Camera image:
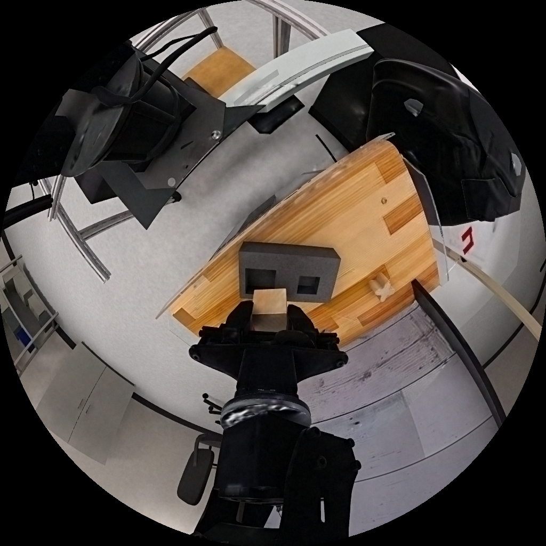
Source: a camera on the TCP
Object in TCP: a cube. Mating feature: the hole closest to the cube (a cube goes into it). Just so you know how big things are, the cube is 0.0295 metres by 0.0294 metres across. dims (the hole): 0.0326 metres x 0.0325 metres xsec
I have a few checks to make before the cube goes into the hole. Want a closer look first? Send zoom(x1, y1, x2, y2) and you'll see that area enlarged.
zoom(220, 250, 320, 350)
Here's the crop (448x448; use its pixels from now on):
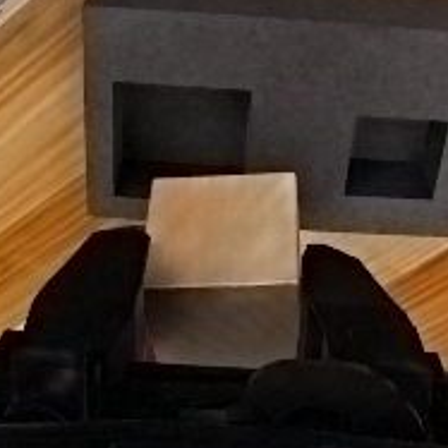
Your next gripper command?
Tilt the cube's rear end 10° towards the camera, pivoting on its leading end. Twist it 9° clockwise, as seen from its rear end. Move the cube 1.3 cm left and 0.2 cm towards the camera. Then push it straight in.
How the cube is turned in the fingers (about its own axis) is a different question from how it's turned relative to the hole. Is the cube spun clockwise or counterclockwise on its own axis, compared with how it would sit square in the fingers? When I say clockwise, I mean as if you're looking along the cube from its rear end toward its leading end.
Counterclockwise
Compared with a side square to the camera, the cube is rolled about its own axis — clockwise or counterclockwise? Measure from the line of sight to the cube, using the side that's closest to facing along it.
Counterclockwise
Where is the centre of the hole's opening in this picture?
(179, 145)
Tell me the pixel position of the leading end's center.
(230, 223)
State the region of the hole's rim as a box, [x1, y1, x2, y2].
[112, 81, 252, 205]
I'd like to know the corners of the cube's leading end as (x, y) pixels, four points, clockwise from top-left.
(152, 176), (295, 170), (301, 265), (173, 270)
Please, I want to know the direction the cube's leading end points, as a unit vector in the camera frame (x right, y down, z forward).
[0.03, -0.62, 0.79]
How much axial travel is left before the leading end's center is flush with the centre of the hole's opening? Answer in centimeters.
2.6 cm
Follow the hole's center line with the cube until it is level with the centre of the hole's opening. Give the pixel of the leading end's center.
(232, 158)
